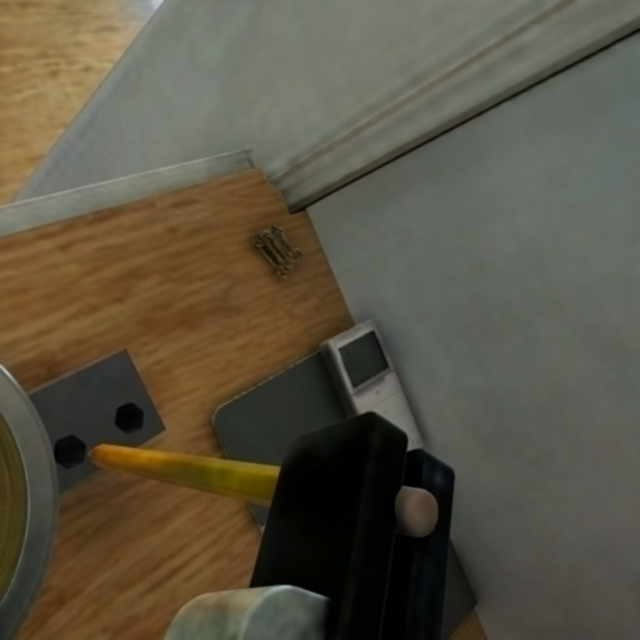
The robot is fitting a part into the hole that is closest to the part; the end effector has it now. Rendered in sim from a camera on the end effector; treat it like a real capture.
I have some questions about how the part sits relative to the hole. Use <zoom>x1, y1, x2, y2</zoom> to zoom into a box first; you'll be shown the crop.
<zoom>10, 410, 130, 530</zoom>
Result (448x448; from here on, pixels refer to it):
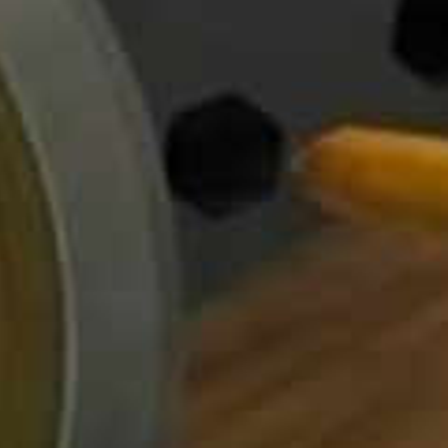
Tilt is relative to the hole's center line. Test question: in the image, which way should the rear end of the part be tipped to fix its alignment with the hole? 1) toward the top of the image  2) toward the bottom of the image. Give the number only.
1
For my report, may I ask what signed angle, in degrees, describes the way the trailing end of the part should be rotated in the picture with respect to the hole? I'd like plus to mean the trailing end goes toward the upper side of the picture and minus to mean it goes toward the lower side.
+4°
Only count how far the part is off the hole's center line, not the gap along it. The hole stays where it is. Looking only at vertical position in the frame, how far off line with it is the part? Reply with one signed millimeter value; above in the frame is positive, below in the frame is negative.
-1 mm
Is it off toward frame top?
No
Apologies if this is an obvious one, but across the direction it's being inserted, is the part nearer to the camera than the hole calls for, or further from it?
nearer
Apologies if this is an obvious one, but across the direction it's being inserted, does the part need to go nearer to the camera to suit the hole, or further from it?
further
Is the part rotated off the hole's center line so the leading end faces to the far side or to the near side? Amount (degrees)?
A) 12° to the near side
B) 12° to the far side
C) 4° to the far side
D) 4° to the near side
C
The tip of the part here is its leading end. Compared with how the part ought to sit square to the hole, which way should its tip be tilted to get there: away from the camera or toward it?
Toward it
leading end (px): (289, 160)
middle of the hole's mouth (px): (223, 156)
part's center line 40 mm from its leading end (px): (426, 184)
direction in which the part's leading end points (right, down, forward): [-0.57, 0.12, 0.81]
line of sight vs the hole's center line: 18°
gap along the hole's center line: 29 mm
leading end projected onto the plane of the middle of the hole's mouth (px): (191, 167)
